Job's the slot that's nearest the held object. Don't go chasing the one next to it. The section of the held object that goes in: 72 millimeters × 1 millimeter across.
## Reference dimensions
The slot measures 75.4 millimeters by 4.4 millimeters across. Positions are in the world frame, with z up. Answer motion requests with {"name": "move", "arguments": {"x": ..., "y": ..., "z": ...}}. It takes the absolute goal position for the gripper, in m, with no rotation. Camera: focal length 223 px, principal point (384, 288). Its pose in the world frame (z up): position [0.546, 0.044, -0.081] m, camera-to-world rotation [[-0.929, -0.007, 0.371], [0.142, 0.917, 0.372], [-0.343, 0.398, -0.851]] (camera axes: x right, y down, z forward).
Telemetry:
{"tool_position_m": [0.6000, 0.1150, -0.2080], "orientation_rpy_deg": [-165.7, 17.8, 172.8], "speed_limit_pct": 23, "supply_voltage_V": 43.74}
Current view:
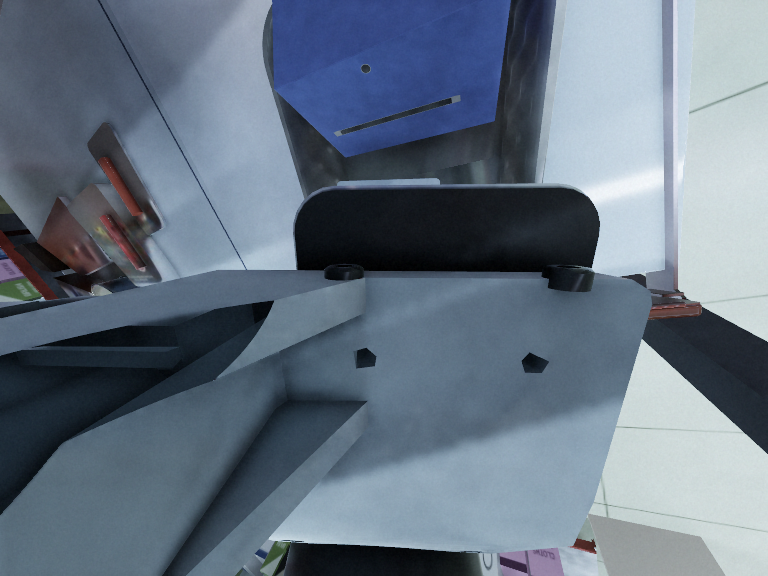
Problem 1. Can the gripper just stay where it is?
{"name": "move", "arguments": {"x": 0.6000, "y": 0.1150, "z": -0.2080}}

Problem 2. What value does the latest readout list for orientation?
[-165.7, 17.8, 172.8]
